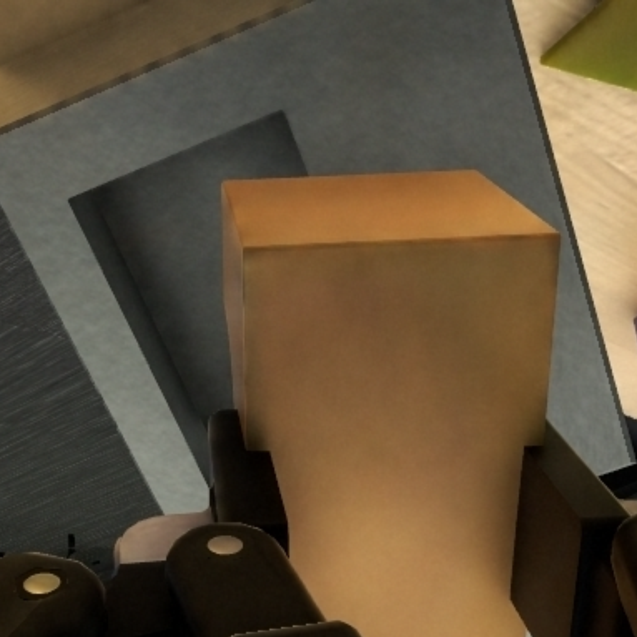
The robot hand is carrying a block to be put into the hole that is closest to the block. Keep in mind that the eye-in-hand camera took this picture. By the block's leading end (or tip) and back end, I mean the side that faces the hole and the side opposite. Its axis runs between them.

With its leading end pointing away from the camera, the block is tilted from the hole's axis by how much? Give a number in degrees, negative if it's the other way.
8
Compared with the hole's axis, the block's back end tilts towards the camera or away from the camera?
towards
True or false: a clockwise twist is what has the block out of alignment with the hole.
True
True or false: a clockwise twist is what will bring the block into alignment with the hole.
False
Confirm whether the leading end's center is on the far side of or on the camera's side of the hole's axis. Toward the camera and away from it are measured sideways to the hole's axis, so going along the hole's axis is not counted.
camera's side
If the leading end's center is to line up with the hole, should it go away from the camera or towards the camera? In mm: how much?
away, 2.0 mm
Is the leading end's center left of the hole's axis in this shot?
no
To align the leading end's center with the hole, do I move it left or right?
left
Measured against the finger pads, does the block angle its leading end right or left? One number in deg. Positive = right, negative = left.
0
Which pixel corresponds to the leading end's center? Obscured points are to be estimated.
[342, 410]
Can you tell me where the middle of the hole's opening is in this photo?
[255, 343]
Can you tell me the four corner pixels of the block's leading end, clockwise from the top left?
[219, 178], [475, 167], [447, 609], [228, 619]
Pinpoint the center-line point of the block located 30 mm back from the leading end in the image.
[378, 497]
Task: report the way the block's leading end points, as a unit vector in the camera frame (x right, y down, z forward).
[-0.04, -0.38, 0.92]
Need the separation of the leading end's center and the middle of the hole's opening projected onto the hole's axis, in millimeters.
31.8 mm
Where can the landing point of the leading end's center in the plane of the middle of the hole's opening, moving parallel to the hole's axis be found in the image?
[317, 319]
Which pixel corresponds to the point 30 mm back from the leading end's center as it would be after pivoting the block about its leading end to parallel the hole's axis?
[373, 523]
